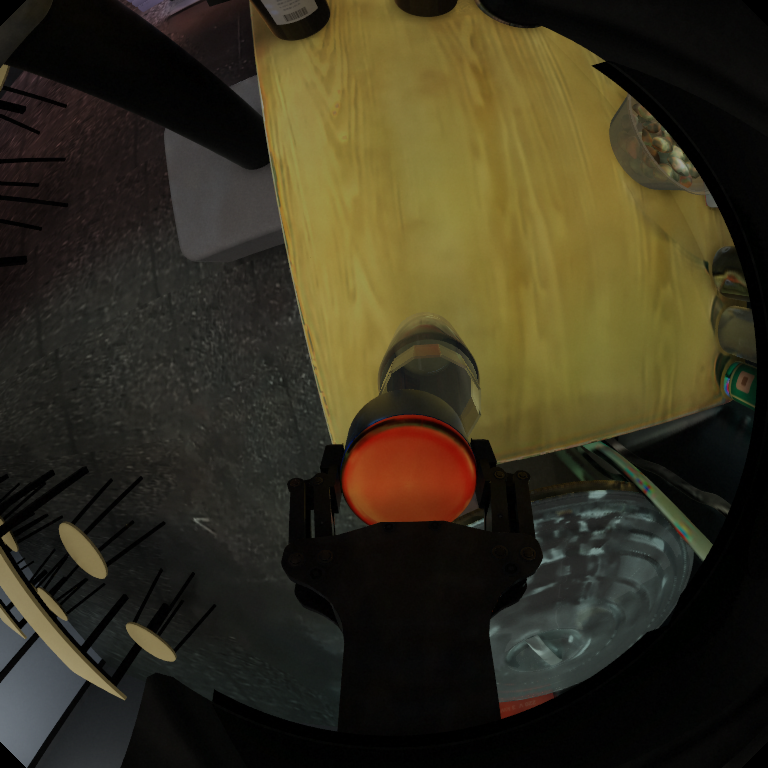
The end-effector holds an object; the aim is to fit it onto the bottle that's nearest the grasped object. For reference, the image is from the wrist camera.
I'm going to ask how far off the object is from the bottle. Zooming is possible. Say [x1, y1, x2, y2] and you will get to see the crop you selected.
[300, 320, 530, 550]
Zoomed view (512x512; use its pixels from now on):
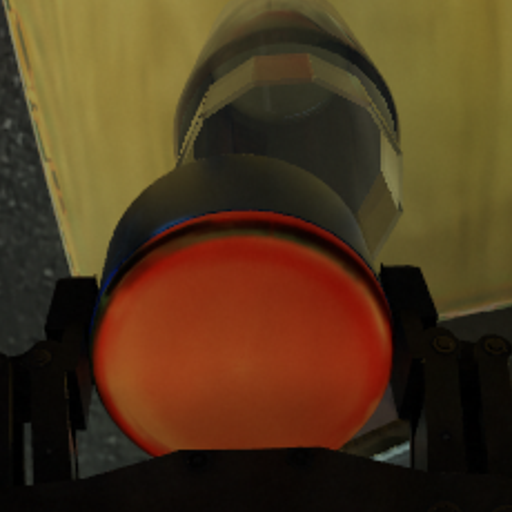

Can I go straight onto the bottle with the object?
No. Swing the object's back end 4.1° left, pivoting on its leading end. Move the object 12.4 mm right and 19.5 mm closer to the camera. Then push it straight on.
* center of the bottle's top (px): (290, 190)
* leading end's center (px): (236, 279)
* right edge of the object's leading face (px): (366, 276)
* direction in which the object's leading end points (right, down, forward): [0.03, -0.25, 0.97]
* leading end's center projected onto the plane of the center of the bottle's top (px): (238, 262)
